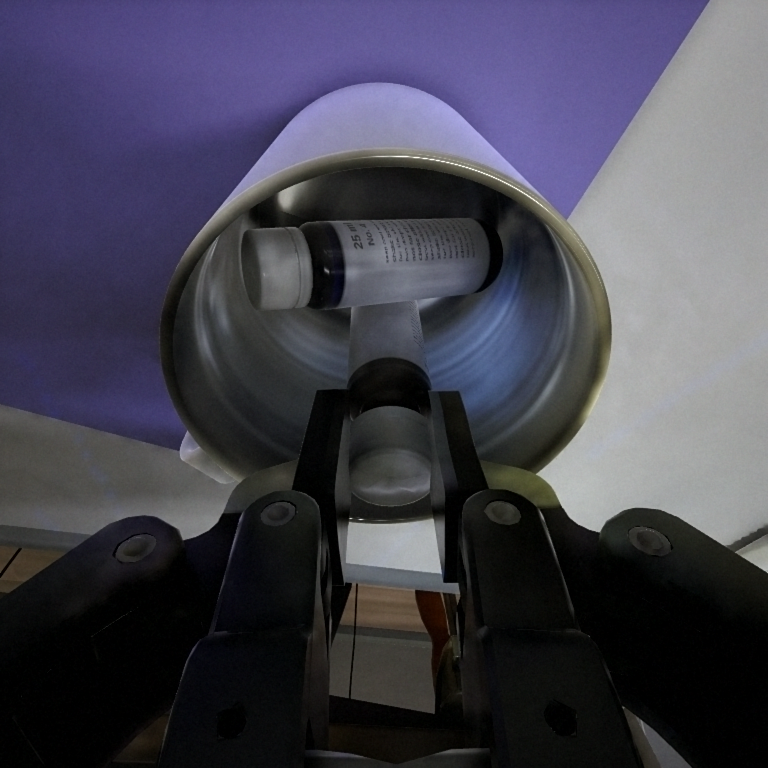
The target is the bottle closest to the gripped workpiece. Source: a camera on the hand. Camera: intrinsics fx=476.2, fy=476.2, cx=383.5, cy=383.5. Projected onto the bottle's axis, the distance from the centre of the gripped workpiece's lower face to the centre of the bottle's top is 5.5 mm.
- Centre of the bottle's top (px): (390, 426)
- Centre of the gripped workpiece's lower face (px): (390, 436)
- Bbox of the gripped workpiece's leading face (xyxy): [347, 405, 433, 464]
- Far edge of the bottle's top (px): (391, 448)
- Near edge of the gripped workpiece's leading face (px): (388, 404)
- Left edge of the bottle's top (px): (359, 427)
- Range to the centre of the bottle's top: 12.4 cm
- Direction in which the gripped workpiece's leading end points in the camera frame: [0.00, -0.65, 0.76]
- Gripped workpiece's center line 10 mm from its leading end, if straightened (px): (391, 466)
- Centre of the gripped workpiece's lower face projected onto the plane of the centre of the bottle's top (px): (389, 421)
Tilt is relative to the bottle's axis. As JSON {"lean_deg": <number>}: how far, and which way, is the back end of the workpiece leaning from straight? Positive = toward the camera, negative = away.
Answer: {"lean_deg": -3}
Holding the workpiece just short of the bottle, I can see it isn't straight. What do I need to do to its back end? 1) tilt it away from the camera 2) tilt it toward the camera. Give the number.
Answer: 2
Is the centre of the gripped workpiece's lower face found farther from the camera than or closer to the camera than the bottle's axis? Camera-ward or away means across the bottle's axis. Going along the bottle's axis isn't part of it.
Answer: Closer
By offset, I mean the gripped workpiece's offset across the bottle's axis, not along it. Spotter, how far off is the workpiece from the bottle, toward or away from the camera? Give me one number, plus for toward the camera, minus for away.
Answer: +1.5 mm
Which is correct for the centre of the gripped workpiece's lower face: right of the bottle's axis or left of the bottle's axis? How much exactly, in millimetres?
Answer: Left, 0.2 mm
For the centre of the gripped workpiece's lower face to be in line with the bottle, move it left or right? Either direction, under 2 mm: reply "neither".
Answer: neither
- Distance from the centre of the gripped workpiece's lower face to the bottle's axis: 1.6 mm
